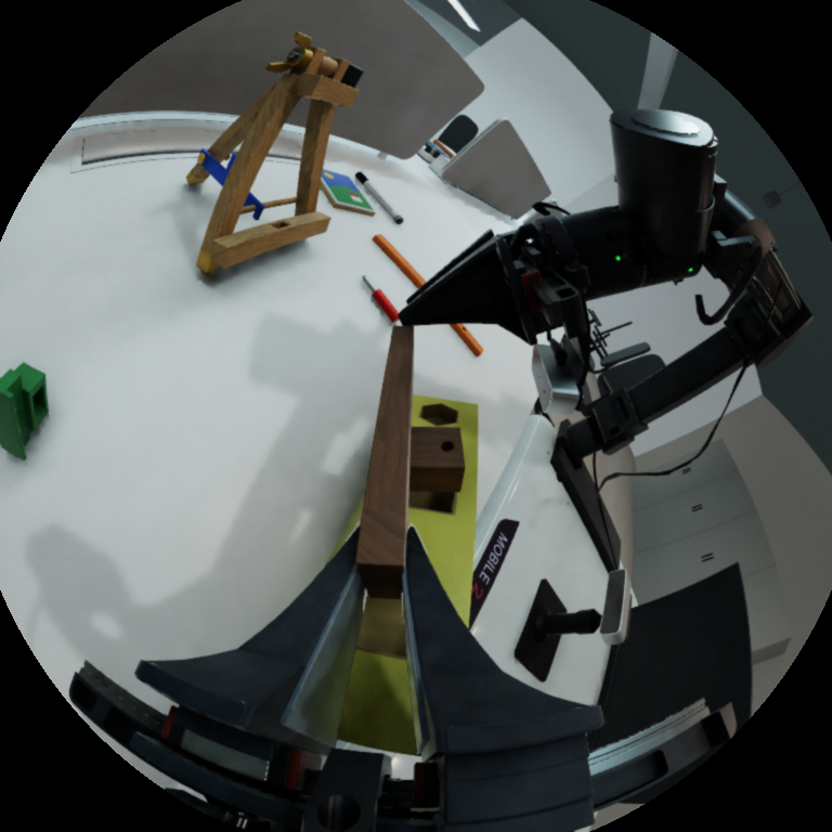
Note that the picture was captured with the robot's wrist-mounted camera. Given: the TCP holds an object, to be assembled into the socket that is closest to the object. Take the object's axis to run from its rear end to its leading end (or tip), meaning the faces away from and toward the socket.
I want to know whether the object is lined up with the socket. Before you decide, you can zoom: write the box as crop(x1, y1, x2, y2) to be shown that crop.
crop(300, 360, 510, 570)
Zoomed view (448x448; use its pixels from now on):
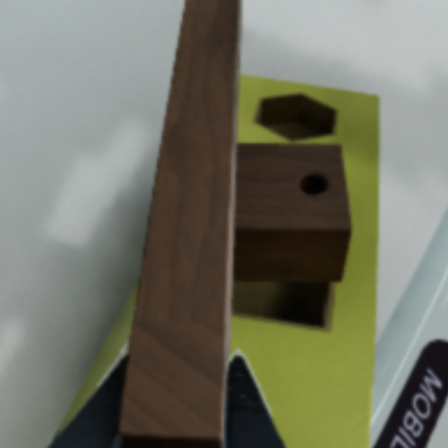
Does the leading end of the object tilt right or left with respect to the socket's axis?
right
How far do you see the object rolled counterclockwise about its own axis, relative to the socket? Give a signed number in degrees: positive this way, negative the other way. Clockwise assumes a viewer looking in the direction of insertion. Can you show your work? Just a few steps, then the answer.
Across its leading end, its midline runs from [211, 236] to [337, 238]
Matched to the socket, that would run from [213, 229] to [337, 246]
So it's rolled about 9° counterclockwise
So: 9
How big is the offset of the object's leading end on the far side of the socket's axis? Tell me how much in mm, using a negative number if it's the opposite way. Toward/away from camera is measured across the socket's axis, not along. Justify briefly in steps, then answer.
Leading end at [274, 238], socket at [264, 271]
Gap along the axis ≈ 10.6 mm
Pushed straight in, it lands at [270, 266]
Its miss has a component of 6.1 px away from the camera
Scale that way ≈ 2.71 px/mm
Offset = 6.1 / 2.71 = 2.3 mm
So: 2.3
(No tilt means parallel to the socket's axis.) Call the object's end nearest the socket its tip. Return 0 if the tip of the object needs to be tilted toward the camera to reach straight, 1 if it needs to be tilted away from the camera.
0
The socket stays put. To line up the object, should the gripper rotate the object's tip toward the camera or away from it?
Rotate the tip 7° toward the camera.
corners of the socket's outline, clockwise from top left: [211, 222], [334, 242], [325, 327], [184, 303]
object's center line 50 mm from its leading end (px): [284, 79]
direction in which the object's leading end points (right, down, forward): [-0.01, 0.76, 0.65]
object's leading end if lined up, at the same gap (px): [267, 243]
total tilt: 8°
